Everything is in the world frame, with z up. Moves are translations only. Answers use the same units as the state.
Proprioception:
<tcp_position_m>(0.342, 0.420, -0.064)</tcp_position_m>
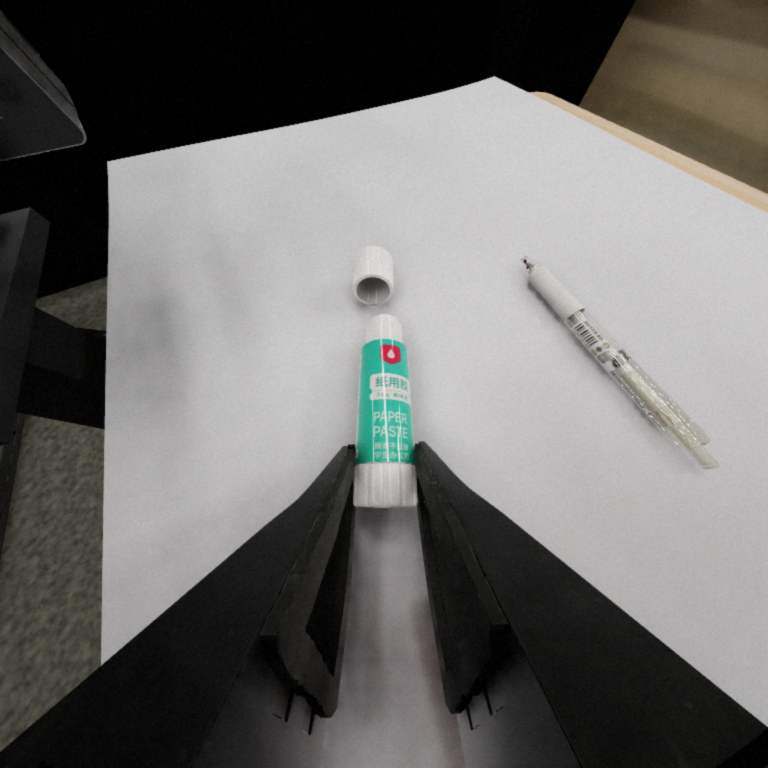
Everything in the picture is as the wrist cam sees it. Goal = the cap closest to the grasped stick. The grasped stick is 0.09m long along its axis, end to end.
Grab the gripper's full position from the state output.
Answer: (0.342, 0.420, -0.064)
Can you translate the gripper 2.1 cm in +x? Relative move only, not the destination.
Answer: (0.021, 0.000, 0.000)
